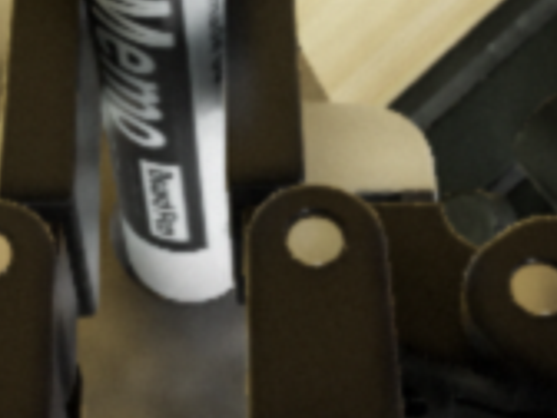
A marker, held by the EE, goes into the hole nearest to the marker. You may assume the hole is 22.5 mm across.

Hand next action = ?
Tilt the marker's back end 5° closer to the camera, pivoting on its leading end. Move the marker 3.2 mm farther from the camera. Then slide it straight in.

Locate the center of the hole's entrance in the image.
[189, 224]

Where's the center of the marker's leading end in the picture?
[191, 241]

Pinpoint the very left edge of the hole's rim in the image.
[110, 232]

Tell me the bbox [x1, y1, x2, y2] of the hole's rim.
[110, 151, 267, 302]

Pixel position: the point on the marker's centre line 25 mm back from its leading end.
[182, 160]

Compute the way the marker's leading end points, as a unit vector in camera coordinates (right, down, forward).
[0.06, 0.59, 0.80]

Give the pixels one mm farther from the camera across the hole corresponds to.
6.8

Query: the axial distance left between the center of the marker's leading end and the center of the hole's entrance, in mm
2.2

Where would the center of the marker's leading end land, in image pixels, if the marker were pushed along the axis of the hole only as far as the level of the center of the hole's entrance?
[192, 246]
